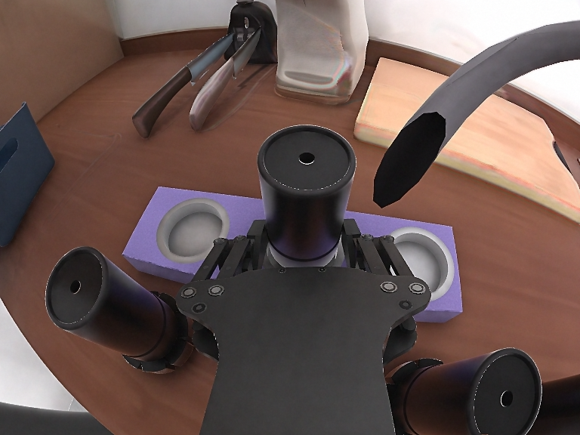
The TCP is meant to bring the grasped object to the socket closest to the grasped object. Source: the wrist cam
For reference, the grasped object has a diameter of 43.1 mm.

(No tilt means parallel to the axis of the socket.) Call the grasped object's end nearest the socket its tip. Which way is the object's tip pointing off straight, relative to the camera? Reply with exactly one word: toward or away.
away
